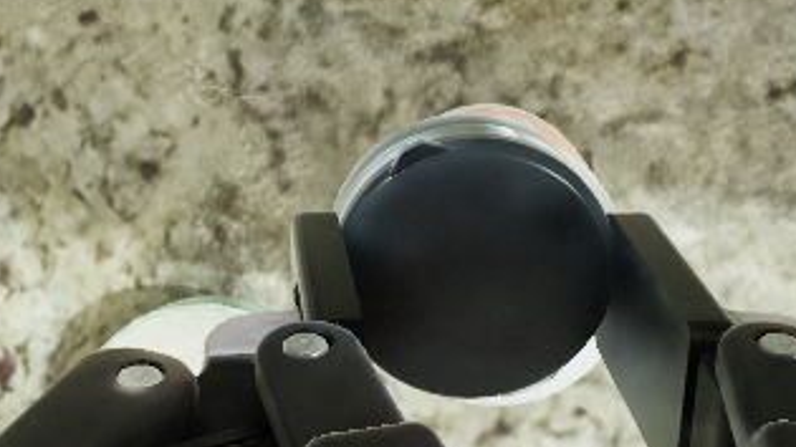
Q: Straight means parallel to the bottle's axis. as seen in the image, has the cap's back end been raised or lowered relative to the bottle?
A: it's been lowered.

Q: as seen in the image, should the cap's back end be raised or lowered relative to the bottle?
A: it should be raised.

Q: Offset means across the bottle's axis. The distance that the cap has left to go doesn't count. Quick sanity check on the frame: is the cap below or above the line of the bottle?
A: Above

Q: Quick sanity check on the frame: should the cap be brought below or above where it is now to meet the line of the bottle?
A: Below

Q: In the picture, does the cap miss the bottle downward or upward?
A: It misses upward in the picture.

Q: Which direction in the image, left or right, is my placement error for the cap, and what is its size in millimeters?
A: Left, 4 mm

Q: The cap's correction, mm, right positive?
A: 4 mm

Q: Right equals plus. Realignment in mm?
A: 4 mm

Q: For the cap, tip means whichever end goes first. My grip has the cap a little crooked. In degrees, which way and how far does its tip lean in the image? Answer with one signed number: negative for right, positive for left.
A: 10°

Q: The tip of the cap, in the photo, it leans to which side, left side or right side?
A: left

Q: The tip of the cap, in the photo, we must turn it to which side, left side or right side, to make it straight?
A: right
